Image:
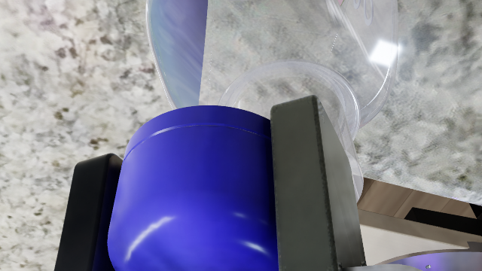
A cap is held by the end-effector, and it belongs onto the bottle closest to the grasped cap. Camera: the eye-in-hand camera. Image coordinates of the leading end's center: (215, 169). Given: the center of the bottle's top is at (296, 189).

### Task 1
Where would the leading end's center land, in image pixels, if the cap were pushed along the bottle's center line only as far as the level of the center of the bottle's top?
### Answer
(216, 150)

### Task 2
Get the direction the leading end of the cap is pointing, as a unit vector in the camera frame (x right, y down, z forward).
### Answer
[0.03, -0.73, 0.69]

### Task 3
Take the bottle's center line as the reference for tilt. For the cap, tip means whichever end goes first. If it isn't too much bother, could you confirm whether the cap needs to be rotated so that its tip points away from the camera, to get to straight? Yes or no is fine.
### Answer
Yes

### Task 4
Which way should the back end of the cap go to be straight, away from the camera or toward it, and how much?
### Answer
Toward the camera, 8 degrees.

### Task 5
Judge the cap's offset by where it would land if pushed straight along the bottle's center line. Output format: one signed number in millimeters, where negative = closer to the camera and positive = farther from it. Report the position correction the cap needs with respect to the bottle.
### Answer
10.7

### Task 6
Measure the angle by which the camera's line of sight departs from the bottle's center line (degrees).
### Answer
45

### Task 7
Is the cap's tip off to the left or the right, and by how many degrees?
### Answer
The right, 3°

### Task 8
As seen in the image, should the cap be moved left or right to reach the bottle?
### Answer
Right

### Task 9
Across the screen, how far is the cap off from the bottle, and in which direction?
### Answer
14.5 mm to the left

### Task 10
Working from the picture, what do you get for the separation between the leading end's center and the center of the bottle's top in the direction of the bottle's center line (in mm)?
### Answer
5.1
